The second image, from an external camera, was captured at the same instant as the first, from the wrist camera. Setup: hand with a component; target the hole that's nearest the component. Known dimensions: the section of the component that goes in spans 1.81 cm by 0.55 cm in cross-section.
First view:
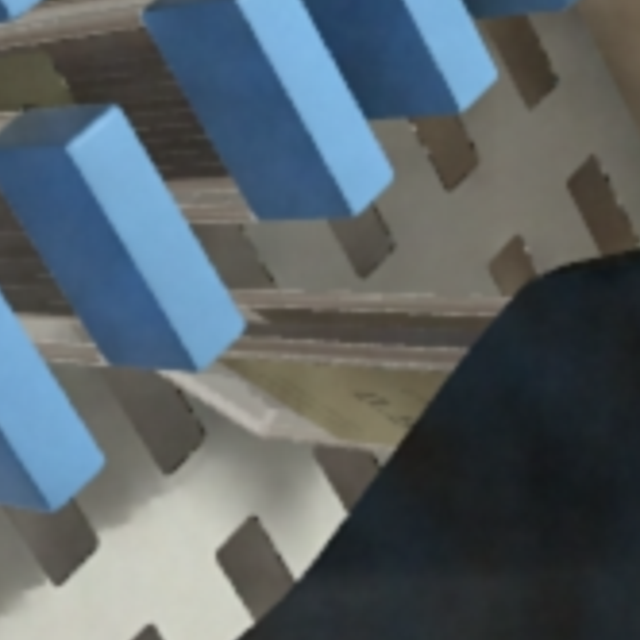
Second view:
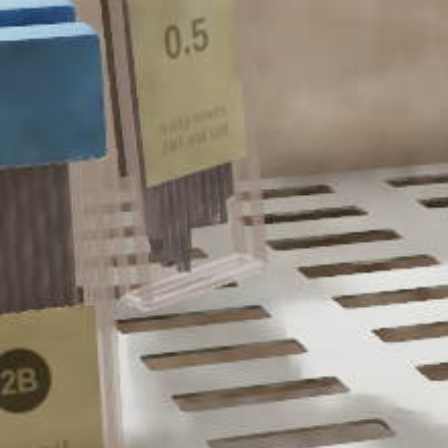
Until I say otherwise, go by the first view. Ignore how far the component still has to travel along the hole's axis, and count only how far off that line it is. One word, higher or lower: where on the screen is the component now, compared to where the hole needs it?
higher
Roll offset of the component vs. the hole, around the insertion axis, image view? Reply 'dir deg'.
ccw 23
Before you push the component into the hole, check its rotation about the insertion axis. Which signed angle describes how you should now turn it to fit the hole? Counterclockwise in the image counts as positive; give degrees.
-23°
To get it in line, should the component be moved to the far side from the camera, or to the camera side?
To the camera side, 4.2 mm.
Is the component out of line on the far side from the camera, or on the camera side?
On the far side from the camera, 4.2 mm.
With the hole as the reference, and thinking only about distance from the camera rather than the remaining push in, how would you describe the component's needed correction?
Closer to the camera
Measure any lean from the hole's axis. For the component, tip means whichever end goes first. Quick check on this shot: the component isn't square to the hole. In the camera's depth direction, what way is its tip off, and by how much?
Away from the camera, 6°
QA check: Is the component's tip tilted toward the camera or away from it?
The tip is tilted 6° away from the camera.
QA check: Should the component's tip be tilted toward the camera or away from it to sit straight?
The tip should be tilted 6° toward the camera.
